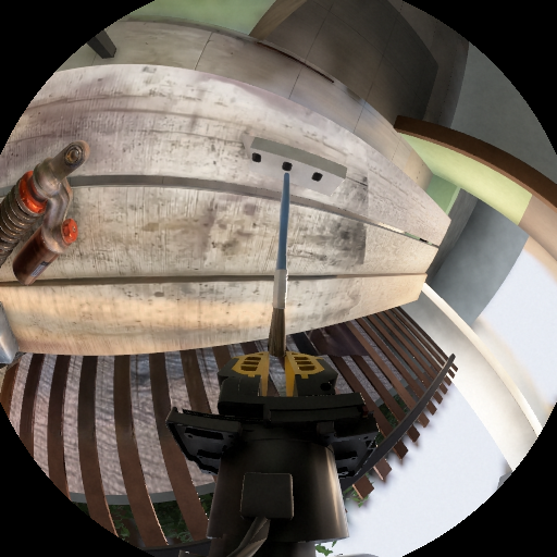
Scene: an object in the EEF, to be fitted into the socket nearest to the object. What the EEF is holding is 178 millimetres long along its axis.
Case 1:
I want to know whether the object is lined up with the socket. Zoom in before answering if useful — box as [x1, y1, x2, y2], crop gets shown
[230, 110, 340, 220]
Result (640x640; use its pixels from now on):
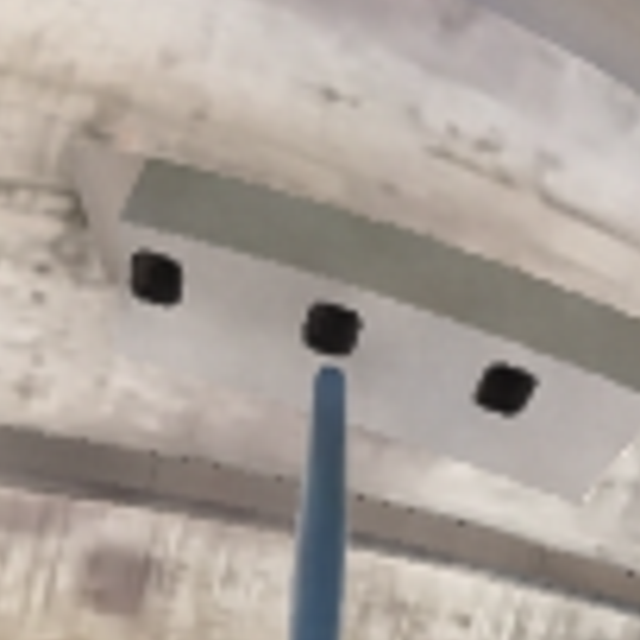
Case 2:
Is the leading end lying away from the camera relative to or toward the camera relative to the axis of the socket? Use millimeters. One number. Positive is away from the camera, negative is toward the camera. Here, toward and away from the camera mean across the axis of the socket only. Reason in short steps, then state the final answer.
Leading end at [330, 366], socket at [331, 330]
Gap along the axis ≈ 8.3 mm
Pushed straight in, it lands at [341, 332]
Its miss has a component of 1.6 px toward the camera
Scale that way ≈ 3.09 px/mm
Offset = 1.6 / 3.09 = 0.5 mm
=> -0.5
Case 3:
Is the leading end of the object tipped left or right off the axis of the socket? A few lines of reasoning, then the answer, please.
Leading end at [330, 366]
50 mm back along its center line: [315, 618]
If it were straight, that would be at [251, 607]
The difference has a component of 64.2 px right
At about 6.09 px/mm, that's 64.2 / 6.09 = 10.5 mm
Its tail end leans asin(10.5 / 50) = 12° that way, so its leading end points left
=> left
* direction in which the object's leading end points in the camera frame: [0.06, -0.99, 0.10]
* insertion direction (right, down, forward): [0.27, -0.96, 0.10]
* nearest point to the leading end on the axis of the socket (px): [319, 365]
